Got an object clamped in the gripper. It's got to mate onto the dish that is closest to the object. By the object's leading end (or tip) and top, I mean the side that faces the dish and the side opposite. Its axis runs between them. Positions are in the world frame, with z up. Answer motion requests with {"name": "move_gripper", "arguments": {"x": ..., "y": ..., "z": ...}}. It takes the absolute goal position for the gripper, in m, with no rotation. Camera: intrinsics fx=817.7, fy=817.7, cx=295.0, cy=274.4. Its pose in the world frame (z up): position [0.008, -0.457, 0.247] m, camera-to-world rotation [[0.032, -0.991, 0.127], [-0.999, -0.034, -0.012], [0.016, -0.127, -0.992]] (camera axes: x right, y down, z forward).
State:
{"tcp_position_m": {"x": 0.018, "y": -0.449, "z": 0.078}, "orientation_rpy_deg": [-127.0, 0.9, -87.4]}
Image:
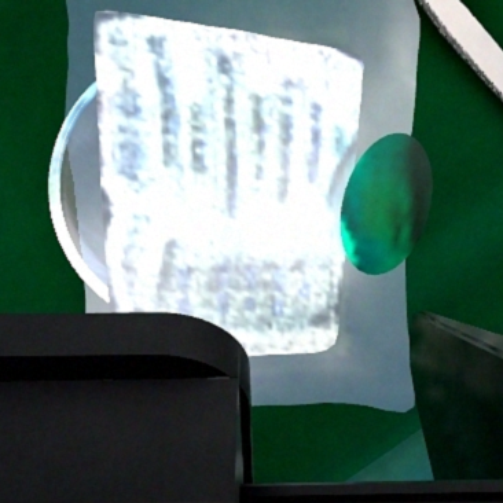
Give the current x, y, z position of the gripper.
{"x": 0.018, "y": -0.449, "z": 0.078}
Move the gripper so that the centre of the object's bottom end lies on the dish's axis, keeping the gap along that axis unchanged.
{"name": "move_gripper", "arguments": {"x": 0.016, "y": -0.435, "z": 0.078}}
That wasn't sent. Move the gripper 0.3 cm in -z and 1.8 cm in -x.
{"name": "move_gripper", "arguments": {"x": 0.000, "y": -0.449, "z": 0.075}}
